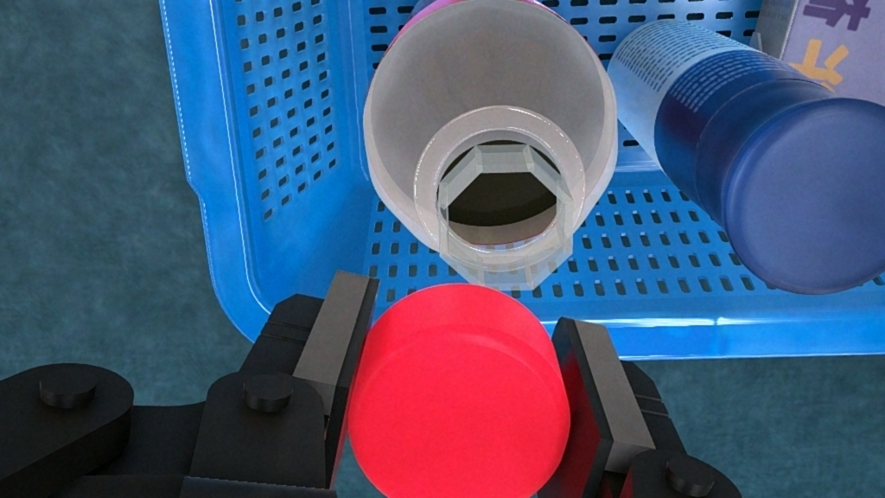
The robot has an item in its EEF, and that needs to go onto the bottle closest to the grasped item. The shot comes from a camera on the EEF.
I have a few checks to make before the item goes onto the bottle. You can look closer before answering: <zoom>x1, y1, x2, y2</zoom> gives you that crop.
<zoom>210, 48, 660, 498</zoom>
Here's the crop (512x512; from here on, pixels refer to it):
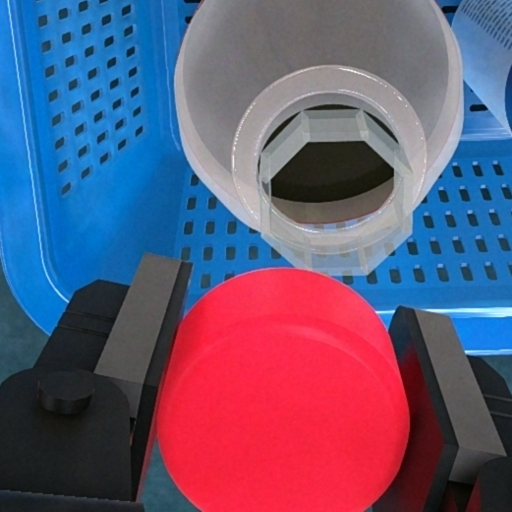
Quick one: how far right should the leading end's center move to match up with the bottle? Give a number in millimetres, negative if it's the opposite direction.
+9.2
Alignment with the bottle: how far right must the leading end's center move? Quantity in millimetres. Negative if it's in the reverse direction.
+9.2
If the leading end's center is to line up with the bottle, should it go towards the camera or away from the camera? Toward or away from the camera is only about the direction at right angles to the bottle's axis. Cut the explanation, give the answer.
towards
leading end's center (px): (281, 367)
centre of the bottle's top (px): (336, 205)
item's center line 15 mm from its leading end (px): (283, 429)
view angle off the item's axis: 28.6°
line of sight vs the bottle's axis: 19.9°
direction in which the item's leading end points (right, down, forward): [0.00, -0.35, 0.94]
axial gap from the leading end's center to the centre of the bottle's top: 22.3 mm
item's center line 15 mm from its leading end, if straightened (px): (281, 430)
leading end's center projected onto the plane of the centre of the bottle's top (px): (281, 294)
